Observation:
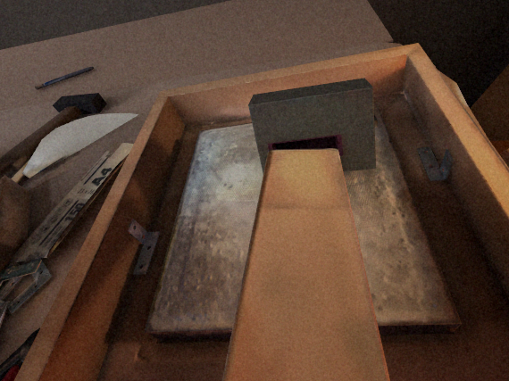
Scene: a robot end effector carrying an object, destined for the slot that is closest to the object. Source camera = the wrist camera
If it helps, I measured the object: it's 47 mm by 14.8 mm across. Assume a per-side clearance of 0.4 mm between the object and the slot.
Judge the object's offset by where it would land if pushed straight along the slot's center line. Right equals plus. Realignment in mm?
2 mm
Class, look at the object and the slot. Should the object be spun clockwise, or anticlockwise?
anticlockwise
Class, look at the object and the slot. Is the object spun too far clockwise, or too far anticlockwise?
clockwise
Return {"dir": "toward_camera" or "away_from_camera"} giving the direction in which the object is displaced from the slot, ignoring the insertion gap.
{"dir": "toward_camera"}
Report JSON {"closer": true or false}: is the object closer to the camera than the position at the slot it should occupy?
{"closer": true}
